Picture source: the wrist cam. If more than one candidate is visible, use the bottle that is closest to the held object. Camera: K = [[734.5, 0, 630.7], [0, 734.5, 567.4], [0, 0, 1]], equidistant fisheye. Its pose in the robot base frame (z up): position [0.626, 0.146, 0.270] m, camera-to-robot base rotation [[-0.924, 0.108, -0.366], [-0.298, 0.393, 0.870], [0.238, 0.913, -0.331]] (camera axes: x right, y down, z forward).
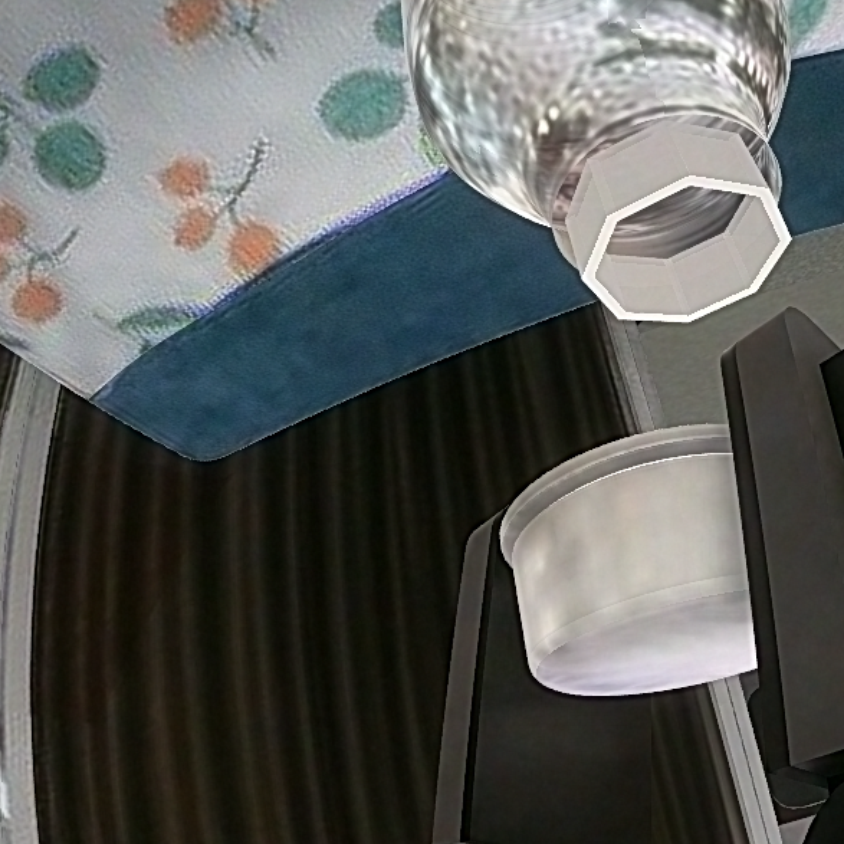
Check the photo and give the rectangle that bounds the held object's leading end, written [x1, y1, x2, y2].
[499, 421, 822, 579]

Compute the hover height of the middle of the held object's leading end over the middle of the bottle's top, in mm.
32 mm

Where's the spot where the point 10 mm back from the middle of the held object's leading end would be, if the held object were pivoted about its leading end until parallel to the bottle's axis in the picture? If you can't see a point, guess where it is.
[691, 612]

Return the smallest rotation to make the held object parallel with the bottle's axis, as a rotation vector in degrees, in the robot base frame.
[-1, -3, 0]

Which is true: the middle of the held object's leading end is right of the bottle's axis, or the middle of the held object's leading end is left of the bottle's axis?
left

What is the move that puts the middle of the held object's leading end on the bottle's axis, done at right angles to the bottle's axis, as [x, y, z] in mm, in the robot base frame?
[-10.9, -3.8, 0.0]

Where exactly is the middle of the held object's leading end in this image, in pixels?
[664, 514]

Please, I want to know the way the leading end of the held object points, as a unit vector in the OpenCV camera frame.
[-0.19, -0.91, 0.36]

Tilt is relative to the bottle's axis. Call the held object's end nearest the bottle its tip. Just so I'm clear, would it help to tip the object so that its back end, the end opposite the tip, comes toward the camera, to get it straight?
No

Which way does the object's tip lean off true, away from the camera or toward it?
Away

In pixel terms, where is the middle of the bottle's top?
[689, 256]

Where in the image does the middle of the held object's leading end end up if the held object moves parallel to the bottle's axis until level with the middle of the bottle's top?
[593, 274]

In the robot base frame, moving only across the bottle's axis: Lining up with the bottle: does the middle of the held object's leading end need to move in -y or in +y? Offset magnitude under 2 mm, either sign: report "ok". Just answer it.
-y
